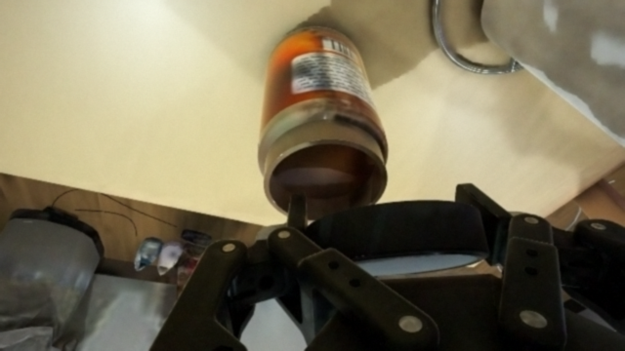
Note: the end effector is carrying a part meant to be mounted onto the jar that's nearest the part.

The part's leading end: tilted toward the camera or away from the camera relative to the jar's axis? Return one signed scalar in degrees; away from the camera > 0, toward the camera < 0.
-22
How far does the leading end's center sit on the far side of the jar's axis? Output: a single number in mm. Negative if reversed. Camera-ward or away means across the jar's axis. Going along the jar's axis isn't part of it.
-6.3
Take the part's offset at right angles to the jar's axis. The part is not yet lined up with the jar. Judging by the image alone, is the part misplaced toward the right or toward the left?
Toward the right
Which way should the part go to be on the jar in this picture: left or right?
left
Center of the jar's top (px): (325, 187)
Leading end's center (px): (388, 226)
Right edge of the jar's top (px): (388, 176)
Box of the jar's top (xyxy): [264, 139, 387, 224]
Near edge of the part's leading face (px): (390, 201)
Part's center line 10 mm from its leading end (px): (391, 249)
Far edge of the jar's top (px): (334, 223)
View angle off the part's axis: 77°
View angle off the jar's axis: 48°
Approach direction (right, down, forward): [-0.04, -0.71, 0.70]
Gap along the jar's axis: 35.0 mm
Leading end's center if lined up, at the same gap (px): (331, 243)
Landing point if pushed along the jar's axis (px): (374, 170)
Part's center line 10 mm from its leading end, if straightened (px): (393, 246)
